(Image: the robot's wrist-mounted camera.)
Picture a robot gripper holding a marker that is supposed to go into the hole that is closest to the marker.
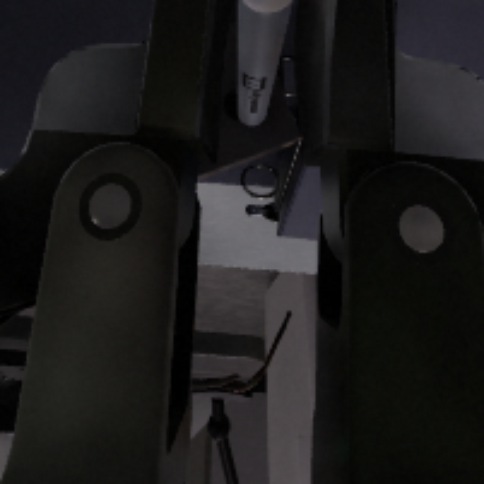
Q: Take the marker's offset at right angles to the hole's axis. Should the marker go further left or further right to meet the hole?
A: left
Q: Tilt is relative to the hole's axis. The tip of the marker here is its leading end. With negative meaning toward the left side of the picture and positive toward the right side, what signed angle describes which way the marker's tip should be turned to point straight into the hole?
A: -5°
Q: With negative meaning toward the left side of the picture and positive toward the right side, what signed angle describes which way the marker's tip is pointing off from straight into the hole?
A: +5°
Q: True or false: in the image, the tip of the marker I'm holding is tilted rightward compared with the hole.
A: True
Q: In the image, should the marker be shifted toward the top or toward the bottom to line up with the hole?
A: Toward the top
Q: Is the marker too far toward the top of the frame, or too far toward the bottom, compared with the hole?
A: Too far toward the bottom
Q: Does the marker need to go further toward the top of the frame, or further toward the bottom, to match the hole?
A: Further toward the top
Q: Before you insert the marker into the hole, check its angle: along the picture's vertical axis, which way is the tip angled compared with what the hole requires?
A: Down
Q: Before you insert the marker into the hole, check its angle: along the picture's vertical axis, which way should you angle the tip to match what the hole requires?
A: Up
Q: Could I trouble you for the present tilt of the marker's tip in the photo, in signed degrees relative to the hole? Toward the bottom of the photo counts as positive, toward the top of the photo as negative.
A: +2°
